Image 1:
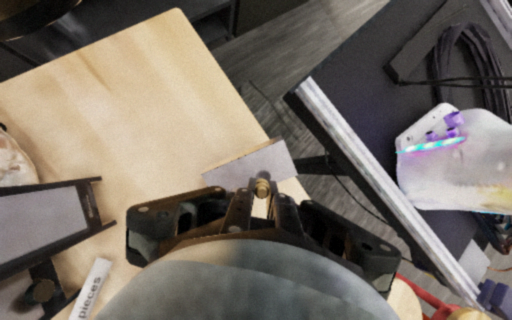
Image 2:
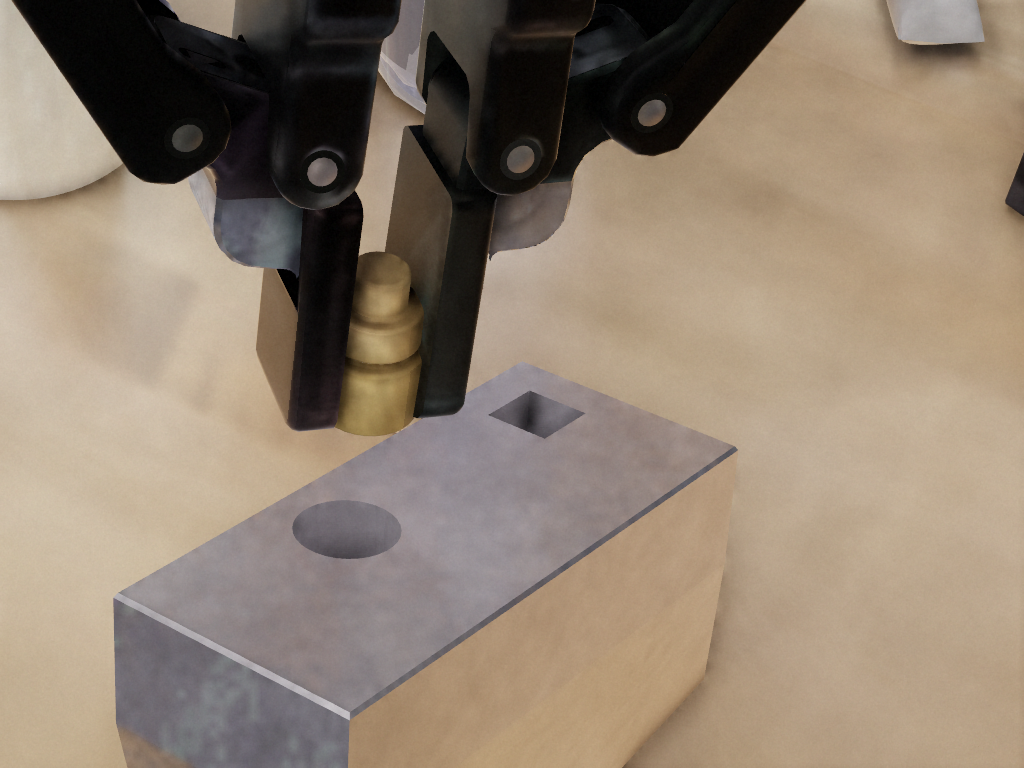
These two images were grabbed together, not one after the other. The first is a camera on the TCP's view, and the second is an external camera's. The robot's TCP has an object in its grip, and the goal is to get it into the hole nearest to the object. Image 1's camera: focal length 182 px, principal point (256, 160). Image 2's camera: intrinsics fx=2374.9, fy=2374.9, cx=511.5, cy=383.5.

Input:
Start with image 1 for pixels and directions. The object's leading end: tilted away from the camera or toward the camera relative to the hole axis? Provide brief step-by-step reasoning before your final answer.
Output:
If it were straight, the object would be seen about 27° from end-on
It's seen about 15° from end-on
Its back end leans 27 - 15 = 12° toward the camera, so its leading end points away from the camera
Final answer: away
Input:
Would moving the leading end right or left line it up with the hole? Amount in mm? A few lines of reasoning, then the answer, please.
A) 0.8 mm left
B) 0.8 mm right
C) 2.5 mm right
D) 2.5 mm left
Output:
Leading end at (261, 186), hole at (263, 177)
Gap along the axis ≈ 20.4 mm
Pushed straight in, it lands at (261, 177)
Its miss has a component of 2.3 px left
Scale that way ≈ 0.93 px/mm
Offset = 2.3 / 0.93 = 2.5 mm
Final answer: C
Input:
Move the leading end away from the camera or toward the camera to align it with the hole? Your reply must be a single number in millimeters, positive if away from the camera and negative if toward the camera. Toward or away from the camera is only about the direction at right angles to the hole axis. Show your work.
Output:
Image 1: leading end at (261, 186), hole at (263, 177)
Image 2: leading end at (365, 402), hole at (346, 528)
Let g be the gap along the axis, d the offset away from image 1's camera, and s the offset to the right in image 1
s ≈ -2.5 mm
In image 1 it looks 8.6 mm out along the axis: 0.41 g + 0.91 d + 0.01 s = 8.6
In image 2 it looks 18.2 mm out along the axis: 0.85 g + 0.46 d - 0.25 s = 18.2
Solving: g = 20.6 mm, d = 0.2 mm
Final answer: -0.2
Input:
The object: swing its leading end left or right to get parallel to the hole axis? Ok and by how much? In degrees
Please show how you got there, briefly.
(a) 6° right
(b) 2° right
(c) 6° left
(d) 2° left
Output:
Leading end at (261, 186)
20 mm back along its center line: (261, 192)
If it were straight, that would be at (261, 196)
The difference has a component of 0.7 px right
At about 1.16 px/mm, that's 0.7 / 1.16 = 0.6 mm
Its back end leans asin(0.6 / 20) = 2° that way, so its leading end points left
Final answer: b
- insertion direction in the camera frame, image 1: [0.02, -0.32, 0.95]
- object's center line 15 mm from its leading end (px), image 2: (375, 321)
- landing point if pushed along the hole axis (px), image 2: (360, 523)
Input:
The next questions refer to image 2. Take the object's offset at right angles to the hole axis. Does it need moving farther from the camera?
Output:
No.
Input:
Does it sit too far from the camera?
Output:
Yes.
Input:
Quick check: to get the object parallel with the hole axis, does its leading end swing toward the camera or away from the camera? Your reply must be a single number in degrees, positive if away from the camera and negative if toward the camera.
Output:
-11
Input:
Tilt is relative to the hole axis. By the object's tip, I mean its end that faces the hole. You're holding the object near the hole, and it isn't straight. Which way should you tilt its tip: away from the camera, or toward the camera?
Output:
toward
